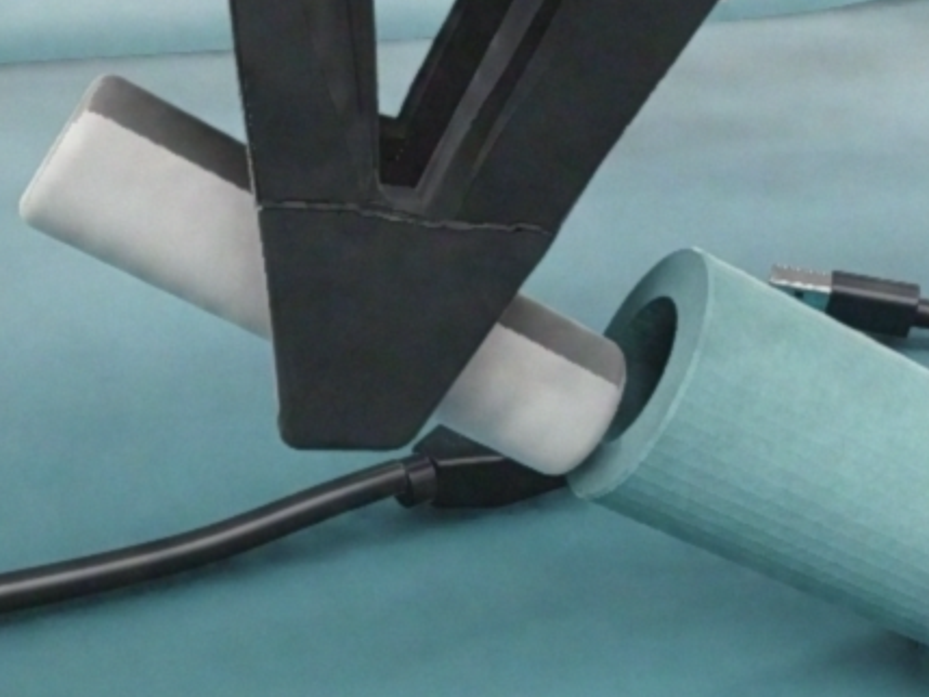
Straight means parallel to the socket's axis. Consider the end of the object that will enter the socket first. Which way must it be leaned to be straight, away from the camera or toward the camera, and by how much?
Toward the camera, 2°
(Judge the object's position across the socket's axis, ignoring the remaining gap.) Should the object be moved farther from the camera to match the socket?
No
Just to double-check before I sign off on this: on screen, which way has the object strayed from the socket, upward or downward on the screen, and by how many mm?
Downward, 6.3 mm
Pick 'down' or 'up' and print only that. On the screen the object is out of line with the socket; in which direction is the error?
down
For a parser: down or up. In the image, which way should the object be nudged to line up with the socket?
up
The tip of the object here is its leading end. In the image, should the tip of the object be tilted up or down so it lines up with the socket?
up
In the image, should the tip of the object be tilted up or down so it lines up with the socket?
up
